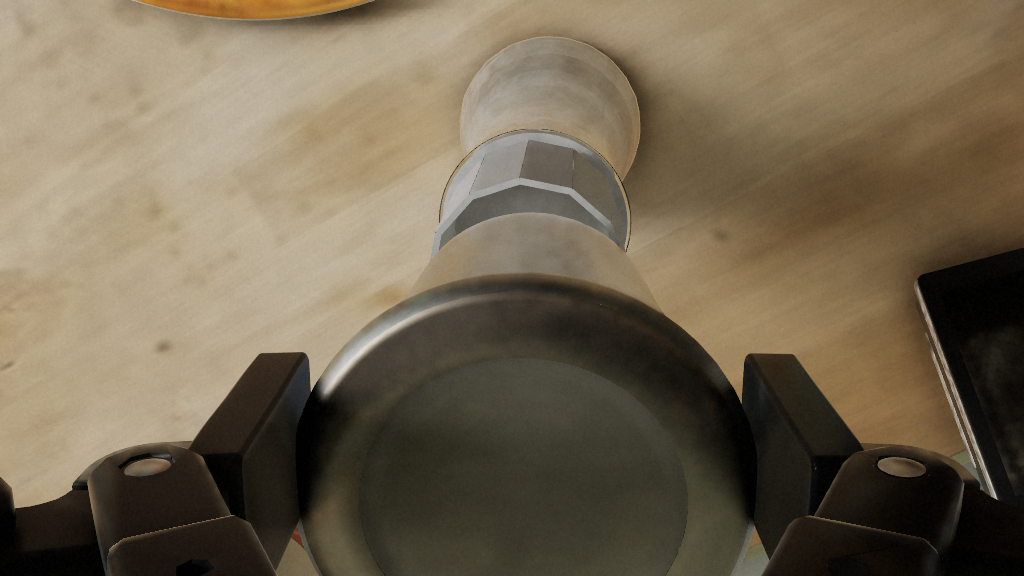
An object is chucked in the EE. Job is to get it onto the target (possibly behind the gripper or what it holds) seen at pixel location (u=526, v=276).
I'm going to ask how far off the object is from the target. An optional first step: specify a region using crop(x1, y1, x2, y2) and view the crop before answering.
crop(220, 0, 760, 540)
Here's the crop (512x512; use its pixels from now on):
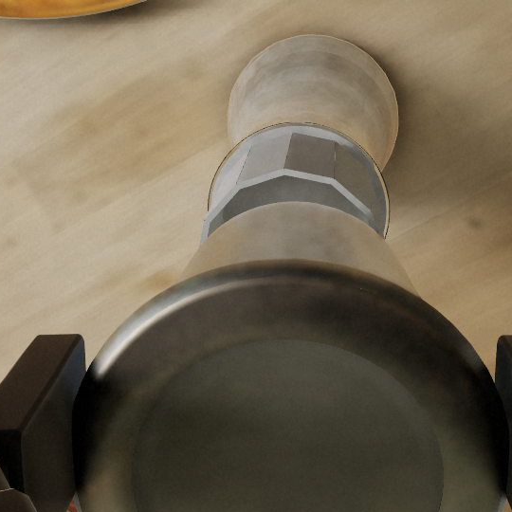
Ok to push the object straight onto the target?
Not yet. Shift the object 2.4 mm to the left and 3.7 mm nearer to the camera. Then slide it straight on.
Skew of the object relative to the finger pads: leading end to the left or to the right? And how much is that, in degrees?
Right, 1°
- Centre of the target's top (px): [290, 261]
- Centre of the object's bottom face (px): [295, 314]
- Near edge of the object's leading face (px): [310, 201]
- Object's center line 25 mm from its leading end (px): [292, 367]
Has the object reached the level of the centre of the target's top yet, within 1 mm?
No
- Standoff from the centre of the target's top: 21.3 mm
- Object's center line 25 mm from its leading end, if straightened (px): [289, 365]
